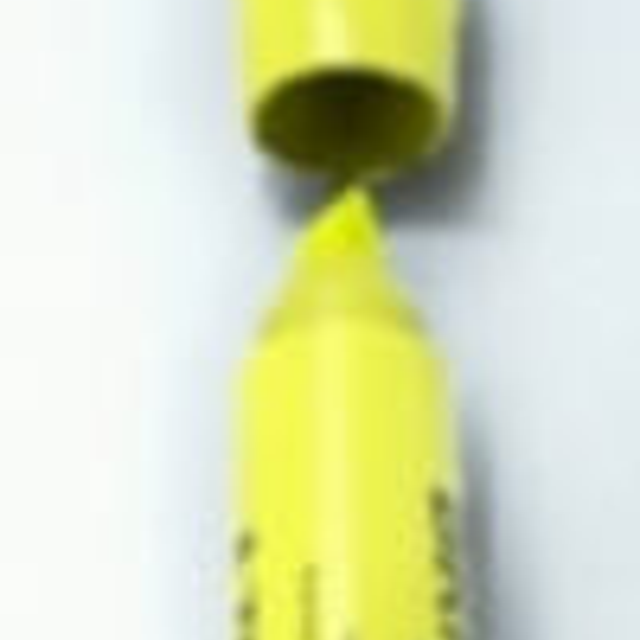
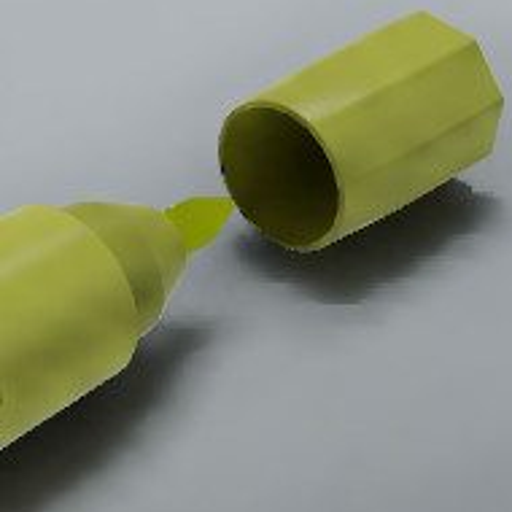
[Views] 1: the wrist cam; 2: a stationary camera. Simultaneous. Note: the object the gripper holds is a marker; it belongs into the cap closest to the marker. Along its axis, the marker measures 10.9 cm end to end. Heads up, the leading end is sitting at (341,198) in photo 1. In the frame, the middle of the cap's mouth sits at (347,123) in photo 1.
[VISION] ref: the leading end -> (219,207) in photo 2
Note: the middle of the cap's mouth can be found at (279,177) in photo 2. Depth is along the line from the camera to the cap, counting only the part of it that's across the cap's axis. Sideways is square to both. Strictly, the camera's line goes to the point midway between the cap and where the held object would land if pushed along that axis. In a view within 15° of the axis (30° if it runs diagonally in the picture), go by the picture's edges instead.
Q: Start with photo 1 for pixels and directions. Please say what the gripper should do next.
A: It's lined up and straight, so guide it straight in.
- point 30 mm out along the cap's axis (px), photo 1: (352,465)
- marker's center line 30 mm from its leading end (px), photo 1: (353,549)
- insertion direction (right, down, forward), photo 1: [-0.03, -0.79, 0.61]
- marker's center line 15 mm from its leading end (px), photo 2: (79,285)
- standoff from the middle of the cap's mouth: 6.8 mm
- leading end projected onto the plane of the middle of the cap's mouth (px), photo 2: (274,177)
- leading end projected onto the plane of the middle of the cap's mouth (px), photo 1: (340,125)
